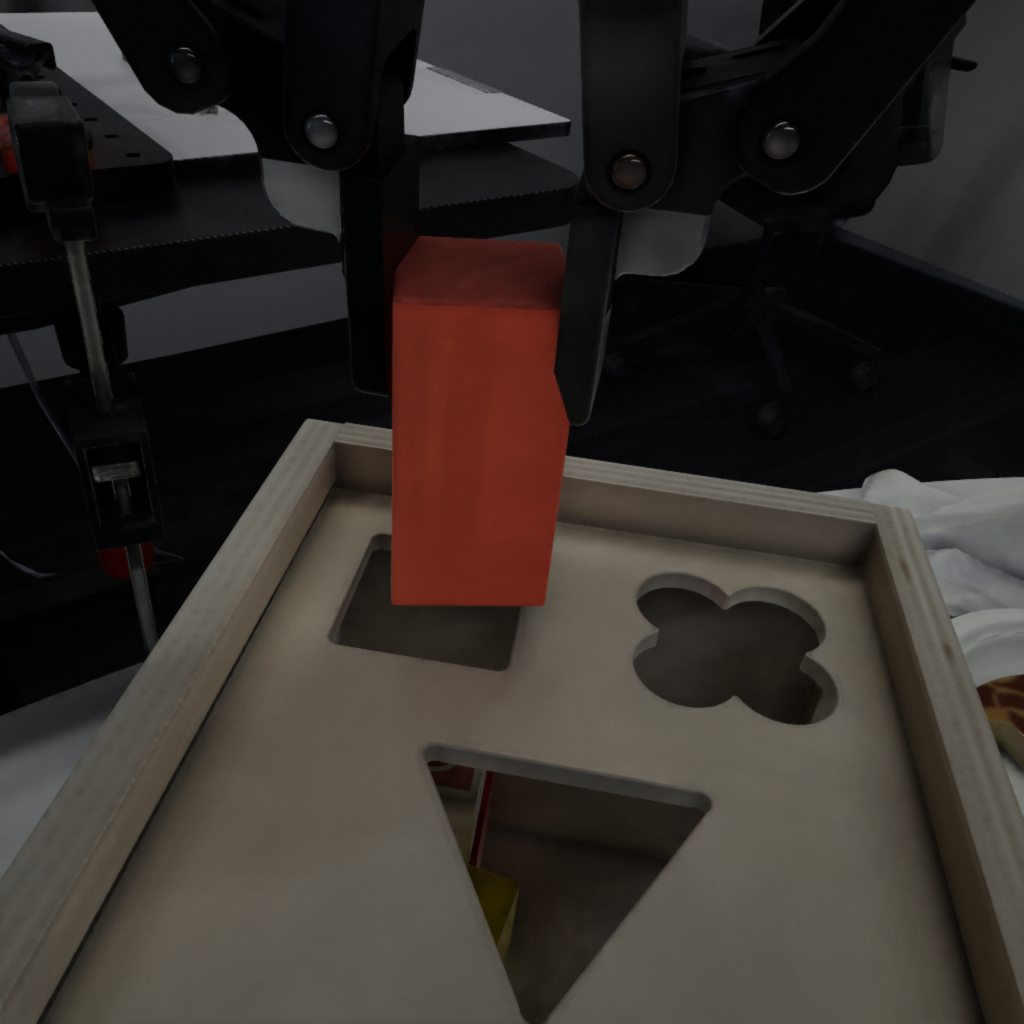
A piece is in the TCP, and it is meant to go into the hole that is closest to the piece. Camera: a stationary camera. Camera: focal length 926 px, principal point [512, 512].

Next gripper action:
Roll the piece 13° clockwise, as seen from its top. Shift the piece 5.5 mm to the left. Then slide it straight in.

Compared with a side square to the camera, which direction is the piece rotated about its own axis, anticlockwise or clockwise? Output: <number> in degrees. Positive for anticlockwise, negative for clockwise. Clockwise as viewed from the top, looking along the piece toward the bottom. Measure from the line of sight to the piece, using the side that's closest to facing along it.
+5

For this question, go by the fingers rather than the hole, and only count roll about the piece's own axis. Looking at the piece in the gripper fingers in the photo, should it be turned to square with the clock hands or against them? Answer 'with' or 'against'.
with

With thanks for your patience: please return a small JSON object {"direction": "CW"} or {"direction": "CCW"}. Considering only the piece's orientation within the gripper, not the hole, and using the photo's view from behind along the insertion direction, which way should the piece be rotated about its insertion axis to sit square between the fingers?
{"direction": "CW"}
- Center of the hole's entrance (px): [435, 597]
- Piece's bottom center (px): [465, 559]
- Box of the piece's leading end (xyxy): [391, 515, 545, 608]
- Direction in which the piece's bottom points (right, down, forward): [-0.07, 0.81, 0.58]
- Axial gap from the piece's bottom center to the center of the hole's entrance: 8.7 mm
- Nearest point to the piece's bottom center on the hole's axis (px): [437, 563]
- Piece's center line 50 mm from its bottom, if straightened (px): [483, 326]
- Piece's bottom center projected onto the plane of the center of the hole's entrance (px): [462, 593]
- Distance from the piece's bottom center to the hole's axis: 5.8 mm
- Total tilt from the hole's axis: 1°
